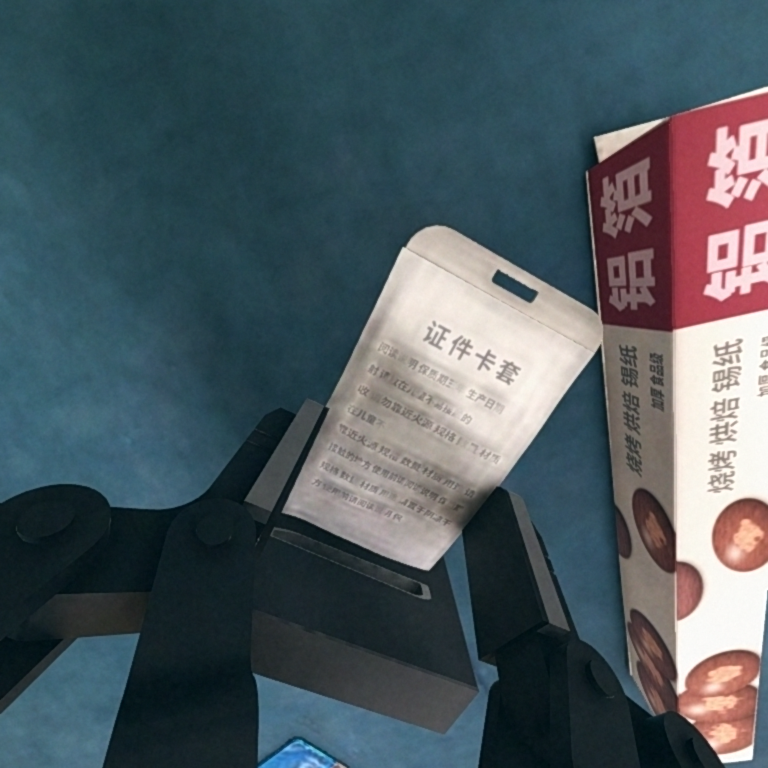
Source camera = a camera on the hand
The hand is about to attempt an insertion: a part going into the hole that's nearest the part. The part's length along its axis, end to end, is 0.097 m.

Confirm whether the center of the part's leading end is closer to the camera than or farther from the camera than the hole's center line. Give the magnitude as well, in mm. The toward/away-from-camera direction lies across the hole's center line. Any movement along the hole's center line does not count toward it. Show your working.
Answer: Leading end at (356, 542), hole at (350, 562)
Gap along the axis ≈ 12.8 mm
Pushed straight in, it lands at (339, 570)
Its miss has a component of 12.6 px closer to the camera
Scale that way ≈ 2.15 px/mm
Offset = 12.6 / 2.15 = 5.9 mm
=> 5.9 mm closer

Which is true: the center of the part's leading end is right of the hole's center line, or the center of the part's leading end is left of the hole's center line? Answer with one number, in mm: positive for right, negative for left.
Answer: -1.8

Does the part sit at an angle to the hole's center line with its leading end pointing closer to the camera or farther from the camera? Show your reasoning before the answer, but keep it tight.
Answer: If it were straight, the part would be seen about 52° from end-on
It's seen about 47° from end-on
Its back end leans 52 - 47 = 5° closer to the camera, so its leading end points farther from the camera
=> farther
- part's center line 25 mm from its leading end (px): (389, 487)
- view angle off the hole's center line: 49°
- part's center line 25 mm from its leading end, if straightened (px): (390, 483)
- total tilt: 5°
